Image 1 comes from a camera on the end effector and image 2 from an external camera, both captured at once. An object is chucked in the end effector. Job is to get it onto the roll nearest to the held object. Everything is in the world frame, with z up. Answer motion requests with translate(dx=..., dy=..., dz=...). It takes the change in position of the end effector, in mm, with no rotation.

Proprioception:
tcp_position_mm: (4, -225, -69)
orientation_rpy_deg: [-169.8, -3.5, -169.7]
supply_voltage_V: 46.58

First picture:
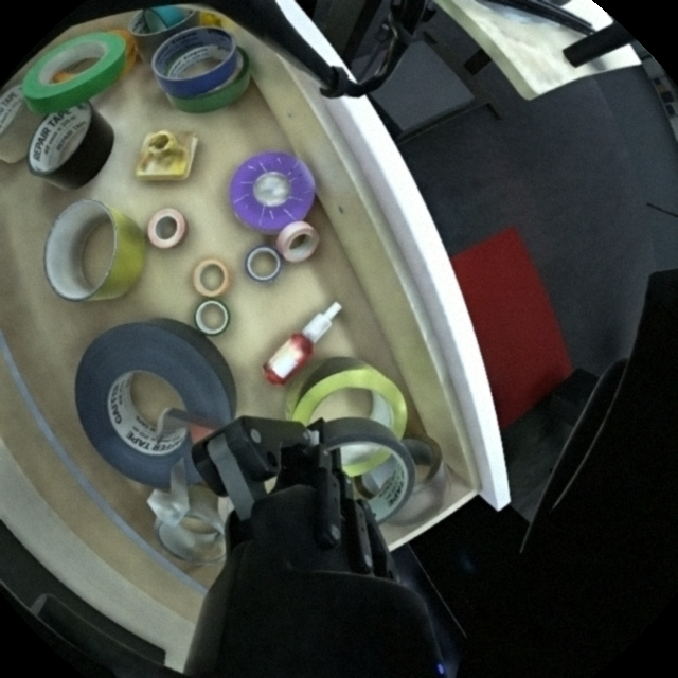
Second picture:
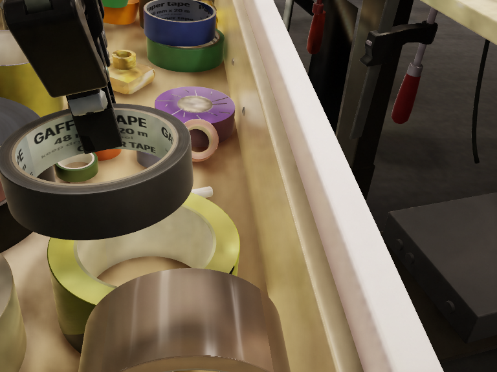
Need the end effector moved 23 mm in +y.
translate(dx=0, dy=23, dz=0)
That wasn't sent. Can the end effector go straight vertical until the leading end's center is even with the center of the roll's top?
translate(dx=0, dy=0, dz=-44)
